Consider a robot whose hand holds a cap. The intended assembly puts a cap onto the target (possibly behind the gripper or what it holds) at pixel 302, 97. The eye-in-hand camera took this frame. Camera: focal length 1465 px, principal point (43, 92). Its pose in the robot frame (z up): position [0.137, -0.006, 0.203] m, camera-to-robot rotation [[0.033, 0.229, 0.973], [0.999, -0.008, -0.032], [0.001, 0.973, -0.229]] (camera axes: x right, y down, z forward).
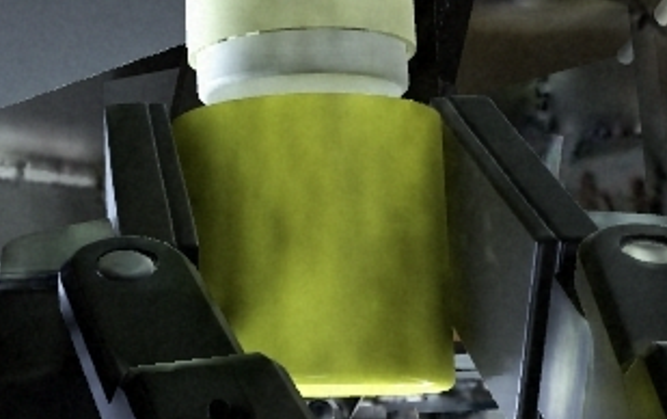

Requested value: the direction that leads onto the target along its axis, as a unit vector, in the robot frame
[0.00, 0.00, -1.00]

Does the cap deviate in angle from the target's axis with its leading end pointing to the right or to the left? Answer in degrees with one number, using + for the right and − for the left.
0

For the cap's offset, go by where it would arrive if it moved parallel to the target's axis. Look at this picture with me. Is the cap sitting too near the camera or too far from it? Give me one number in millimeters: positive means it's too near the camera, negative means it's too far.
+7.9 mm

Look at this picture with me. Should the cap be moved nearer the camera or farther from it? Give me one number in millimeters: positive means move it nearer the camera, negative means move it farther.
-7.9 mm

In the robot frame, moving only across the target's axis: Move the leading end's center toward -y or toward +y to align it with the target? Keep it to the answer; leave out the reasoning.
+y

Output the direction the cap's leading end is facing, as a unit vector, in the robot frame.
[0.01, 0.00, -1.00]

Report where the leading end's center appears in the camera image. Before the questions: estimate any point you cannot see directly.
(303, 123)

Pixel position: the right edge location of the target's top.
(409, 93)

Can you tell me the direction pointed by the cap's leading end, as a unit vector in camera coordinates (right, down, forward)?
[0.00, -0.97, 0.24]

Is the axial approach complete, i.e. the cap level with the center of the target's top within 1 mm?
no

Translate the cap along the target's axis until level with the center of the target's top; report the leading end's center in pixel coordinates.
(301, 82)
